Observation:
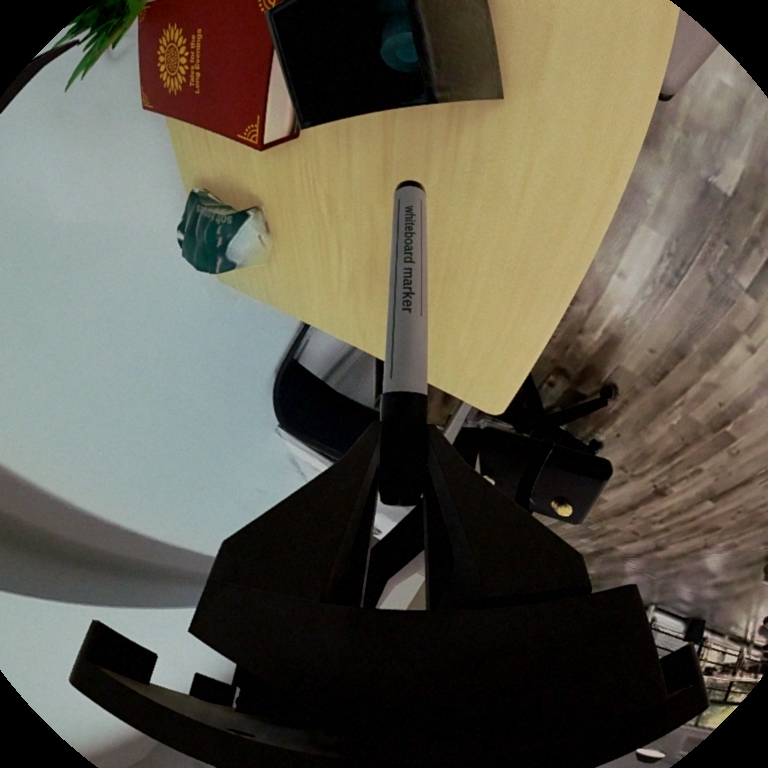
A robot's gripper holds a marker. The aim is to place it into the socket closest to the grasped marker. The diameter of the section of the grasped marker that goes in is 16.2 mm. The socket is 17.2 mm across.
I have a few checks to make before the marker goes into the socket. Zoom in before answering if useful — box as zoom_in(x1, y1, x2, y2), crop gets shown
zoom_in(210, 10, 580, 380)
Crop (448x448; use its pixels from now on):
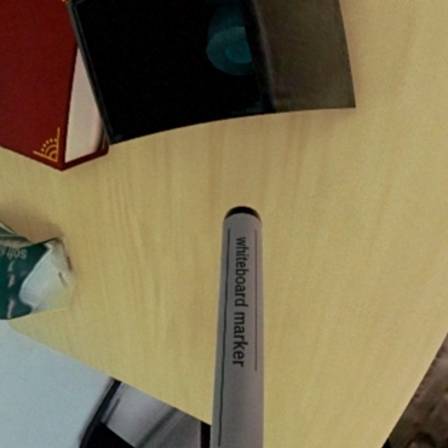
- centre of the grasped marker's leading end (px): (242, 217)
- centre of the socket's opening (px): (241, 52)
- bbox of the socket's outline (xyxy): [225, 40, 257, 63]
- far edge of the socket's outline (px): (241, 63)
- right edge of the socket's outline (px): (257, 52)
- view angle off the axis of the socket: 33°
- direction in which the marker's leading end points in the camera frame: [0.05, -0.97, 0.23]
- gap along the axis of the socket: 121.7 mm
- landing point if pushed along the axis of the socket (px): (241, 57)

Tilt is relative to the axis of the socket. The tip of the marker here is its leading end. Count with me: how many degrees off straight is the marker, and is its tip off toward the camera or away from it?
14 degrees, away from the camera.

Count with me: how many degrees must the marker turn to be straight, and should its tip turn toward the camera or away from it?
14 degrees, toward the camera.

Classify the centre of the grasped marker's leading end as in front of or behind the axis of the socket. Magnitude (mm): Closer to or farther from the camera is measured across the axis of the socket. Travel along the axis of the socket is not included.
3.7 mm behind
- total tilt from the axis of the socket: 14°
